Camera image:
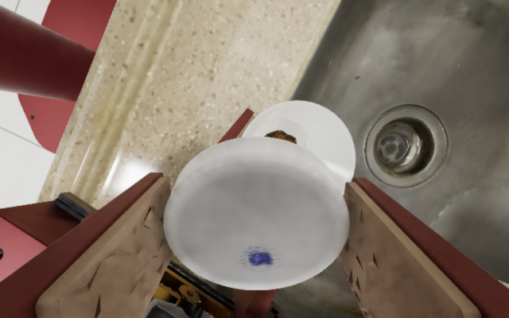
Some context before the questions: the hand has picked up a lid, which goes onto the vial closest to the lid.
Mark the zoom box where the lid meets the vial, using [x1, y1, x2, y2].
[90, 28, 380, 318]
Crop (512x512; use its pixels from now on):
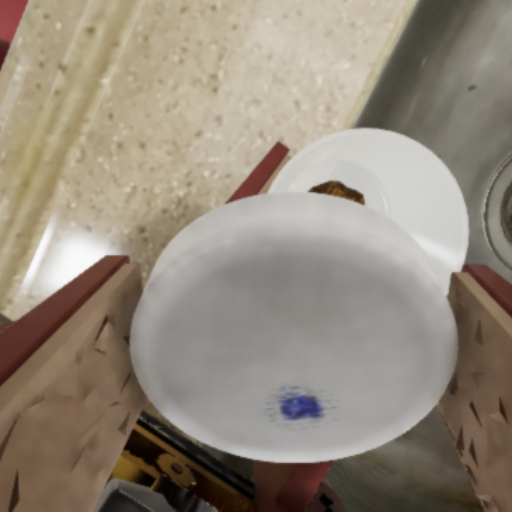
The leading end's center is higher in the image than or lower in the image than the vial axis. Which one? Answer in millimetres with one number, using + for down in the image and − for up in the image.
+10.7
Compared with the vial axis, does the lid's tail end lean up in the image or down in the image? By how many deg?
Down, 24°
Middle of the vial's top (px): (364, 235)
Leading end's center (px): (293, 322)
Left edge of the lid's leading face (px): (148, 321)
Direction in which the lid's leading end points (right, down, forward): [0.01, -0.51, 0.86]
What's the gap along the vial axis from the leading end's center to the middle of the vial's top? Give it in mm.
Hard to tell when looking along the axis: probably 13 to 24 mm. A side view would help.
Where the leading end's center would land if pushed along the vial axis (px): (292, 291)
